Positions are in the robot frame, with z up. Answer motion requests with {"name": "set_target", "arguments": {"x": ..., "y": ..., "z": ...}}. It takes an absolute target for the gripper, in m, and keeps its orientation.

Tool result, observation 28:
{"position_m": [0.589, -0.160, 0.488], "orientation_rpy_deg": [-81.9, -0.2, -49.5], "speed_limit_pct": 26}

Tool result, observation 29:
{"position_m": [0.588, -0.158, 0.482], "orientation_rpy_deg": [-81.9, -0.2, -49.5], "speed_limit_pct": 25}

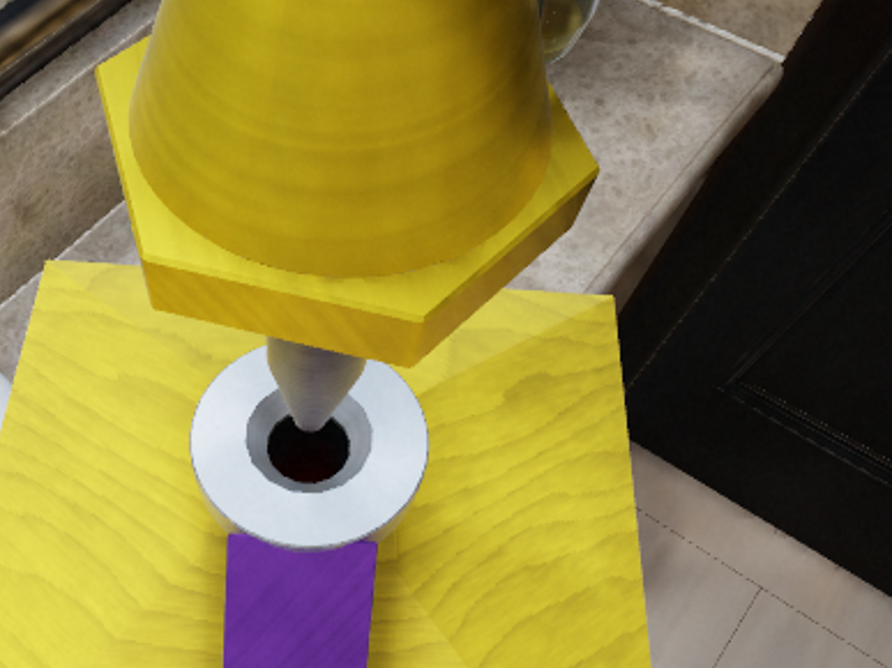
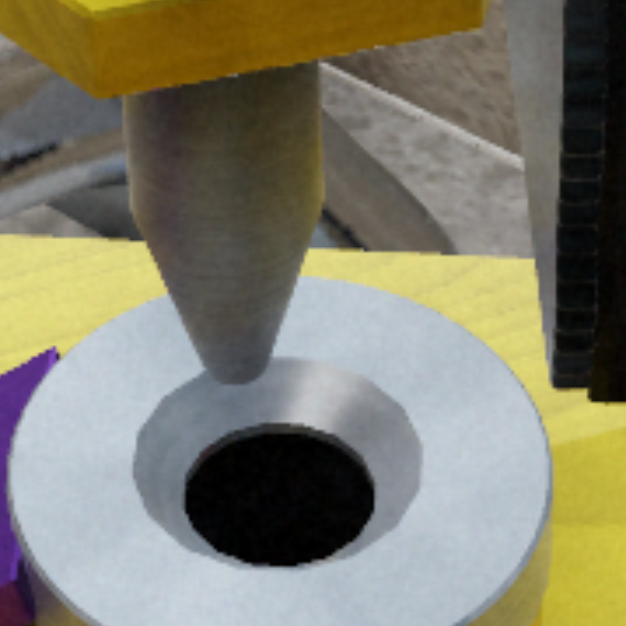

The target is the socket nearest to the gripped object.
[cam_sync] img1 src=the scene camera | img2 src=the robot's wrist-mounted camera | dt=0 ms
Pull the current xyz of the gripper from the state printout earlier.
[0.588, -0.158, 0.482]
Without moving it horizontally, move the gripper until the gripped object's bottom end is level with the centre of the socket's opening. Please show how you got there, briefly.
Now at [0.588, -0.158, 0.482]
Move by [0.000, 0.000, -0.008]
x: 0.588 + 0.000 = 0.588
y: -0.158 + 0.000 = -0.158
z: 0.482 - 0.008 = 0.474
=> {"name": "set_target", "arguments": {"x": 0.588, "y": -0.158, "z": 0.474}}
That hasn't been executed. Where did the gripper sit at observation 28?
[0.589, -0.160, 0.488]
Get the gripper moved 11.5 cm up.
{"name": "set_target", "arguments": {"x": 0.588, "y": -0.158, "z": 0.597}}
